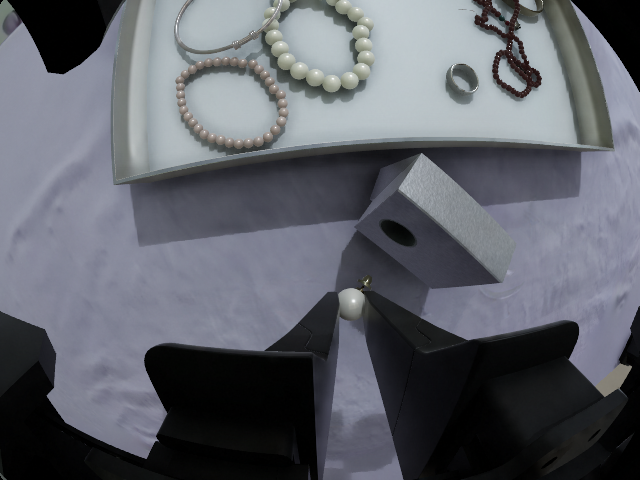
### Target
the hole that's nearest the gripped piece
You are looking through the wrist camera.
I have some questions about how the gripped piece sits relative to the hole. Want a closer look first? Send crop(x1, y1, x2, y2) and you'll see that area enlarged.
crop(300, 210, 450, 360)
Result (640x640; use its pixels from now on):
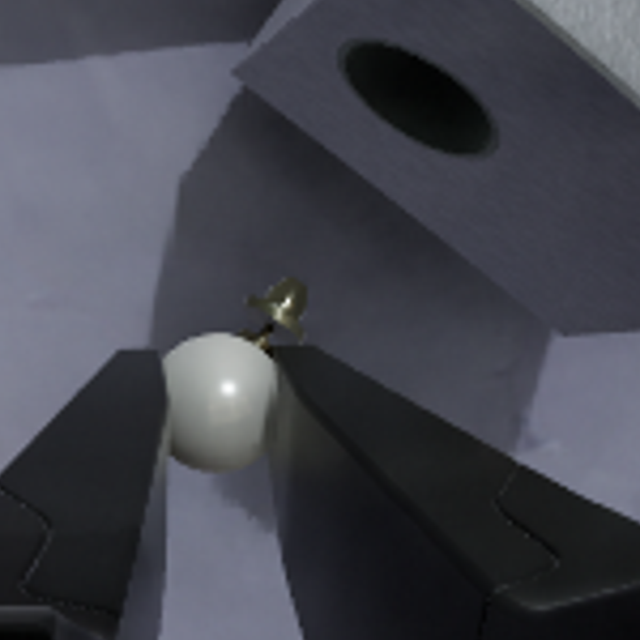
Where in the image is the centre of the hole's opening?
(417, 100)
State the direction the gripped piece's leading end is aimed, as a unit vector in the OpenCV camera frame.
[0.58, -0.77, 0.26]
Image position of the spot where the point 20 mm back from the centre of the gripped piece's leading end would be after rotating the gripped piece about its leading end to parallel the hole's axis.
(180, 456)
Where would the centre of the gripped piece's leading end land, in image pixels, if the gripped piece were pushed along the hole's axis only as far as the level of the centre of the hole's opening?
(410, 110)
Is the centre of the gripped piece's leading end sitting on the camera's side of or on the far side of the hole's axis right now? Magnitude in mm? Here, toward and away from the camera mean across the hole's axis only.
far side, 2.7 mm
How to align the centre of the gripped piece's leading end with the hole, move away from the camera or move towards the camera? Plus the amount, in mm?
towards, 2.7 mm
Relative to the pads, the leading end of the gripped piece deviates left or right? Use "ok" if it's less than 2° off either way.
right
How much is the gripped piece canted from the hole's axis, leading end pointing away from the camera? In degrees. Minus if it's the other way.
0
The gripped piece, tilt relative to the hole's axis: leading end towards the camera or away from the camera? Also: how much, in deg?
0°
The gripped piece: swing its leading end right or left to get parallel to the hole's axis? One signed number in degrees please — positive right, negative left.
0
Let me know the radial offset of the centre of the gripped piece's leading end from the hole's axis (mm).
2.7 mm
